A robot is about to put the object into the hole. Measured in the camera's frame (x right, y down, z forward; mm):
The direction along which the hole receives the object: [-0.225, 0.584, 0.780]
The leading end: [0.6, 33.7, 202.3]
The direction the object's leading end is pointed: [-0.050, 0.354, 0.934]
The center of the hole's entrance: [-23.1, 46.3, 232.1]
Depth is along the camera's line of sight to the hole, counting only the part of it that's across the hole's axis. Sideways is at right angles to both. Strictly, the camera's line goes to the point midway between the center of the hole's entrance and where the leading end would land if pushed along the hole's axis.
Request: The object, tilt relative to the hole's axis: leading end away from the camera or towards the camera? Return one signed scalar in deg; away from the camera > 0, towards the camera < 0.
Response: 18

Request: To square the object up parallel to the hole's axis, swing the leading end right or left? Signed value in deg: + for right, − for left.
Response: -4

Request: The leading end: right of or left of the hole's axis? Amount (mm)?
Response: 18 mm right

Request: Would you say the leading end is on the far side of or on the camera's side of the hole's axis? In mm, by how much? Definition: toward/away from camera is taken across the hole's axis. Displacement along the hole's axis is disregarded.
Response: 2 mm to the camera's side
